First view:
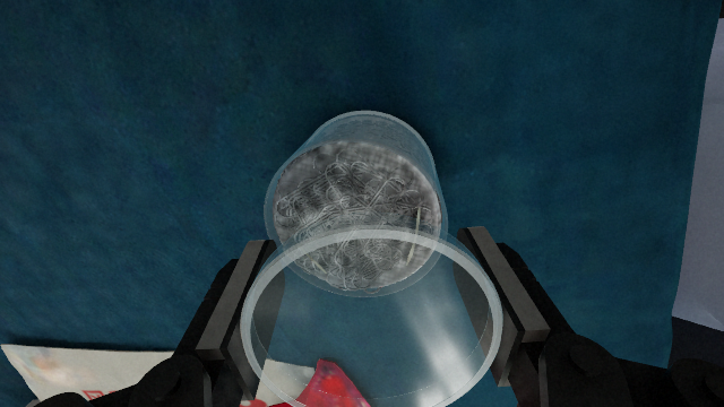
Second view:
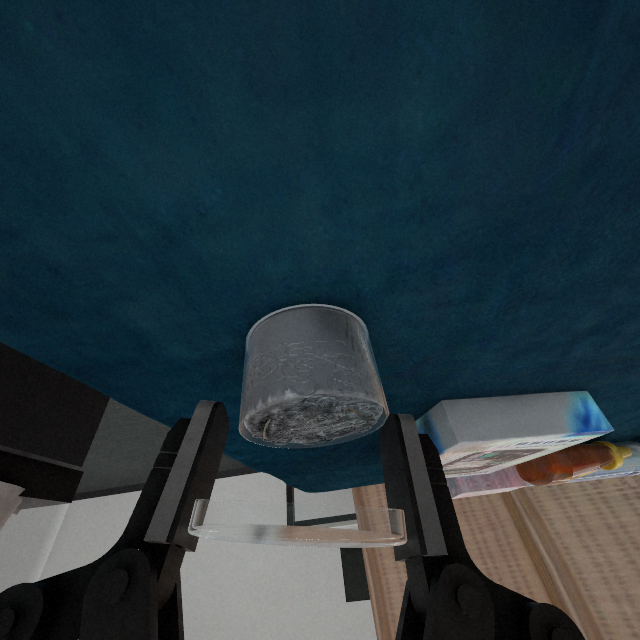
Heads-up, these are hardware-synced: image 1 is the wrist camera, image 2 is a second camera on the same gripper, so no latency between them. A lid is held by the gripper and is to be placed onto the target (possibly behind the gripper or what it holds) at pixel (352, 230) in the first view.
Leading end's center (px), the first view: (370, 320)
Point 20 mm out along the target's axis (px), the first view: (341, 274)
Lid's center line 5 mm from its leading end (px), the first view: (371, 336)
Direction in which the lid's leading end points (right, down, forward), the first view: [-0.01, -0.39, 0.92]
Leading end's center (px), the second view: (300, 505)
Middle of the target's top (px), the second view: (315, 428)
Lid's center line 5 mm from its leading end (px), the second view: (299, 526)
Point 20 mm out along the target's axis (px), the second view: (320, 487)
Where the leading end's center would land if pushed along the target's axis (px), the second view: (296, 420)
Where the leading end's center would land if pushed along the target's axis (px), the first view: (378, 256)
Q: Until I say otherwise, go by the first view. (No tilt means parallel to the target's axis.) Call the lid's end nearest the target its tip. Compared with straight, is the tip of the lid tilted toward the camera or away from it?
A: The tip is tilted 6° away from the camera.
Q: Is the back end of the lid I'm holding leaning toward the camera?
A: Yes.
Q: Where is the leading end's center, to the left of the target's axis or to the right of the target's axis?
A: Right
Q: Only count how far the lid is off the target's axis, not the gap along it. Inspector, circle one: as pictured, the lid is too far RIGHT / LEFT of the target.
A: Right
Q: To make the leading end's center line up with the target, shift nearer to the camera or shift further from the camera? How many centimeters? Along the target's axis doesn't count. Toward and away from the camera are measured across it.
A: 0.83 cm nearer
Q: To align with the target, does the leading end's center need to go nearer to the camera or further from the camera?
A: Nearer
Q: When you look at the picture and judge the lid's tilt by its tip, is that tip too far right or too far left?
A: The tip is too far left.
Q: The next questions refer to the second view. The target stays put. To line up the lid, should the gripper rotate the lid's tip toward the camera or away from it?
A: Rotate the tip 4° away from the camera.
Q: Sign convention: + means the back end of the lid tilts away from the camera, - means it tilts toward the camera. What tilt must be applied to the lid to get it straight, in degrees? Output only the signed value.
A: -4
